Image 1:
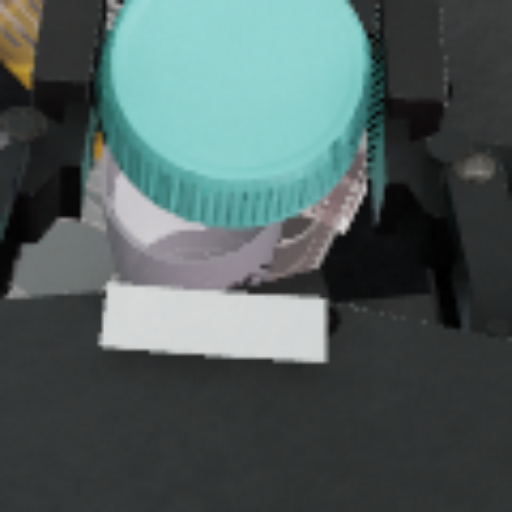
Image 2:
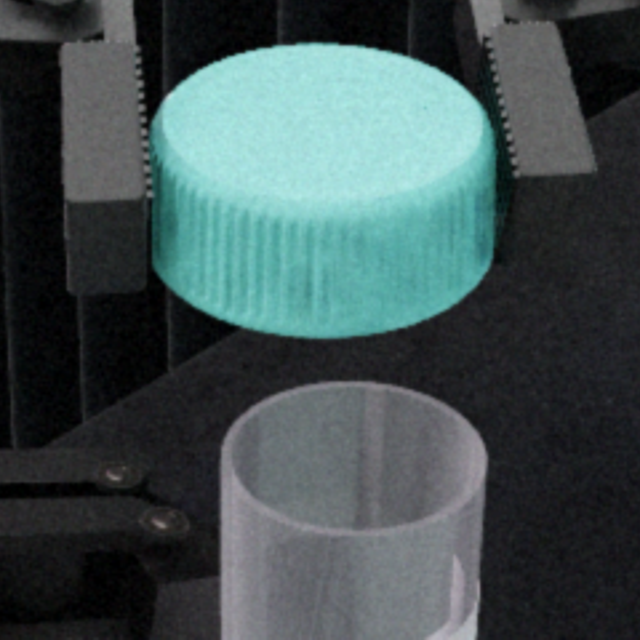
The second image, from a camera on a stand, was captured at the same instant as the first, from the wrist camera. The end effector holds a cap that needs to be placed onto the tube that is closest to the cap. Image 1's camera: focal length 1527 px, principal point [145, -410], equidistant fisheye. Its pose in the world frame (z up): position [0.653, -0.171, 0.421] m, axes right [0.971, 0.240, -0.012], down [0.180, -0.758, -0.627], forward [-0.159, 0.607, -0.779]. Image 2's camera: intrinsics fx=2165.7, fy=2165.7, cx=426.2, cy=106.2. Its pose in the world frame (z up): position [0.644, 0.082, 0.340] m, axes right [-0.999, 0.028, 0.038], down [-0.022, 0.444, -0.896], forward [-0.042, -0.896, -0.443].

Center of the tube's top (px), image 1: [195, 173]
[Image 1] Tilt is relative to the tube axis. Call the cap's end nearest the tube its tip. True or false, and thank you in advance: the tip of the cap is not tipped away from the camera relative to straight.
True
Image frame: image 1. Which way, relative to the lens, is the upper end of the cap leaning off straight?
Away from the lens
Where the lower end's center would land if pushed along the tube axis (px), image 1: [225, 166]
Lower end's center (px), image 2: [320, 239]
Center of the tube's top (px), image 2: [354, 453]
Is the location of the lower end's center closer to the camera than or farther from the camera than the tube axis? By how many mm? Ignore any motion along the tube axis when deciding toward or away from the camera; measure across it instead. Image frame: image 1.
1.5 mm farther
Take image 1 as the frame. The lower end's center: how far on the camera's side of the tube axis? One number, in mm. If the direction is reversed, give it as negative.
-1.5
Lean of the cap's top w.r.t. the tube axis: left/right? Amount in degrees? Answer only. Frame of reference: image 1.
0°
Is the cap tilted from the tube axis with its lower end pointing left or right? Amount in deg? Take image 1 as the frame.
0°
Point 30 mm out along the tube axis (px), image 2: [361, 204]
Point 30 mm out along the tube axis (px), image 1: [200, 105]
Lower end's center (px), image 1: [233, 104]
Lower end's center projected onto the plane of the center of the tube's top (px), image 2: [316, 465]
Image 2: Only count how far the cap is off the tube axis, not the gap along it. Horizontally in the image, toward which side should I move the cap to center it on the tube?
The right.
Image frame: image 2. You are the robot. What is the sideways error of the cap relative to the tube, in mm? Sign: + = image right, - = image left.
-3.9 mm
